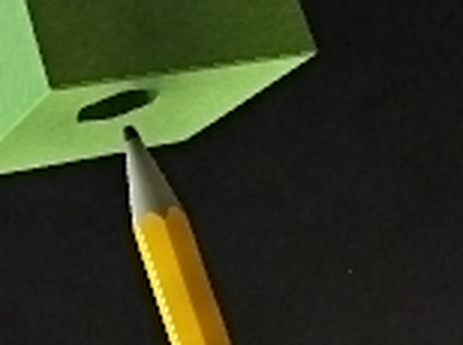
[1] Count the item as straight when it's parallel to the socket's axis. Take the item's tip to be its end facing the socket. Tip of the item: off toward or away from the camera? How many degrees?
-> Away, 6°
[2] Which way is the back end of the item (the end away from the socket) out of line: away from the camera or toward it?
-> Toward it
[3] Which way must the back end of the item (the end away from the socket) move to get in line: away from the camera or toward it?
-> Away from the camera
